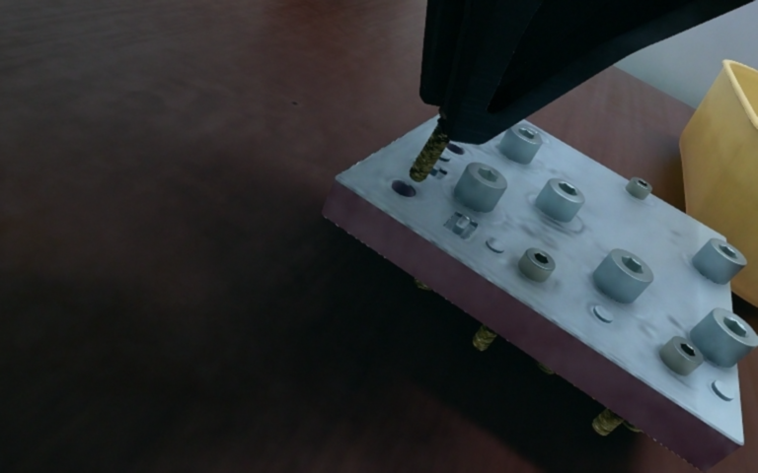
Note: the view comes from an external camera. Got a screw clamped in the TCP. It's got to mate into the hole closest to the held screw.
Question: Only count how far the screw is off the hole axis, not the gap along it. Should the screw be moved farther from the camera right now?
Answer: No

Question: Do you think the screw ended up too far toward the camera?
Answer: No

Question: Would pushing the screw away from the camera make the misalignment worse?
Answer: Yes

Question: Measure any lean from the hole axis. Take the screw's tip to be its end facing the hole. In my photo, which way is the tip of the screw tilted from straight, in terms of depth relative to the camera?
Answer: Away from the camera

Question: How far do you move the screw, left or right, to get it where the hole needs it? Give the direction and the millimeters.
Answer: 2 mm left

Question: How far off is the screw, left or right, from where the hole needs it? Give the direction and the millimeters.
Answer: 2 mm right

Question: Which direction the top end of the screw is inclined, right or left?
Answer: It is inclined to the right.

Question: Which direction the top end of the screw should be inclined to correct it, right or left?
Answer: It should be inclined to the left.
